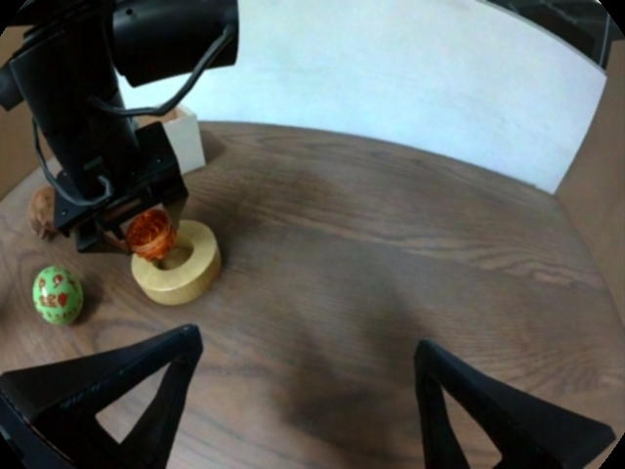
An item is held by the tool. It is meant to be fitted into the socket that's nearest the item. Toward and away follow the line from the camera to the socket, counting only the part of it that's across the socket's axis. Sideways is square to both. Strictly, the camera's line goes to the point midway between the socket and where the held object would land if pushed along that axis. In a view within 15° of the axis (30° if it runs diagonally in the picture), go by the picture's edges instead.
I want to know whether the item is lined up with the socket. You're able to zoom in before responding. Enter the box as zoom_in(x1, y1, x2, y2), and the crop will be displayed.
zoom_in(100, 200, 220, 320)
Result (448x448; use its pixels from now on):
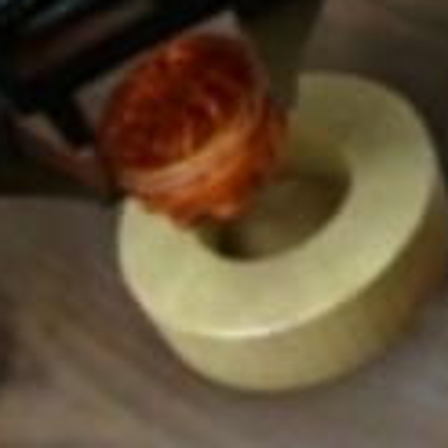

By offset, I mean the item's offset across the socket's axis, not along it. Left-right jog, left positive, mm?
-11.0 mm

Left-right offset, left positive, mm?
11.0 mm

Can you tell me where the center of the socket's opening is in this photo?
(269, 189)

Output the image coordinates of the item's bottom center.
(211, 155)

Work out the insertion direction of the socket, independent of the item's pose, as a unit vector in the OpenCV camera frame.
[-0.05, 0.72, 0.70]

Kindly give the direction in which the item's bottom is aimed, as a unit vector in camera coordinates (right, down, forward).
[-0.03, 0.62, 0.78]

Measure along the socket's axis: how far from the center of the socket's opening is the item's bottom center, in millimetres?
20.2 mm

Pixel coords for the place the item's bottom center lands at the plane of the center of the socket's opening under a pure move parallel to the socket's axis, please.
(236, 204)
